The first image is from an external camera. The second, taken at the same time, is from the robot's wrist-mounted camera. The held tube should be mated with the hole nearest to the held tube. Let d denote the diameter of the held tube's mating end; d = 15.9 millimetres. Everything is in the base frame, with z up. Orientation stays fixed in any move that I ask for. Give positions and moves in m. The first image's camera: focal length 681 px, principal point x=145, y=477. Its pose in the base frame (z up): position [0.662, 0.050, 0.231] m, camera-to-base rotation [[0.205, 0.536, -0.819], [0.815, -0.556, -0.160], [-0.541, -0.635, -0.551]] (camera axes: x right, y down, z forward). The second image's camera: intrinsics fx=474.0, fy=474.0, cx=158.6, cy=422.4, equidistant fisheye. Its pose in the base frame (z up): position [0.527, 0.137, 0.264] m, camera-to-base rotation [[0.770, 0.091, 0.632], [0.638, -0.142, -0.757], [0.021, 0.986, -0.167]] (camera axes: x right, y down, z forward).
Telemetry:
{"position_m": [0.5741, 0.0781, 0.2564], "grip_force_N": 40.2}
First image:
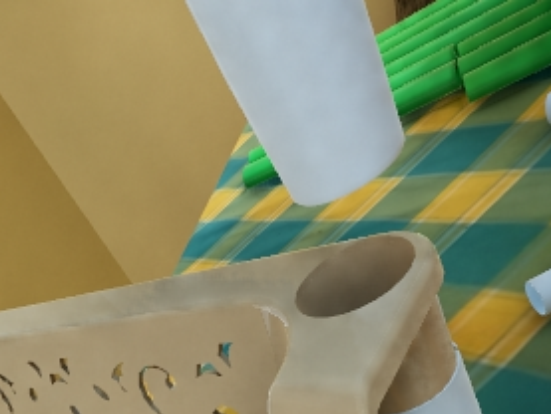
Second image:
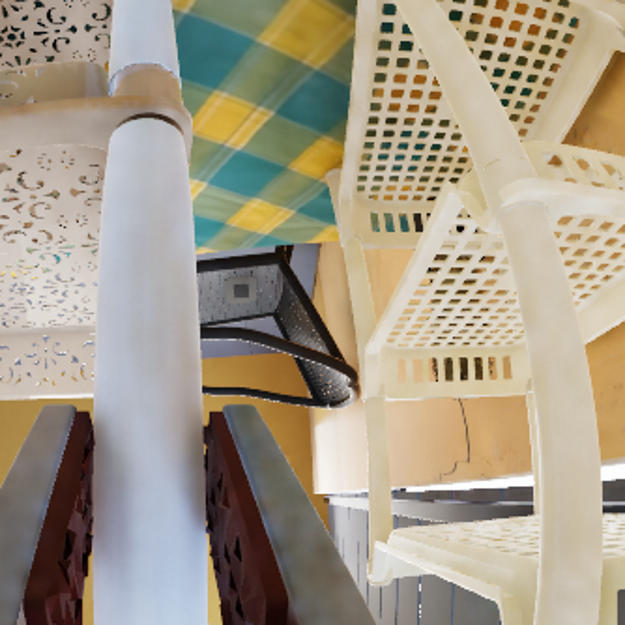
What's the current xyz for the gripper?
[0.5741, 0.0781, 0.2564]
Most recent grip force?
40.2 N
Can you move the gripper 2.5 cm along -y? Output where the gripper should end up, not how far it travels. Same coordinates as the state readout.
[0.5741, 0.0531, 0.2564]
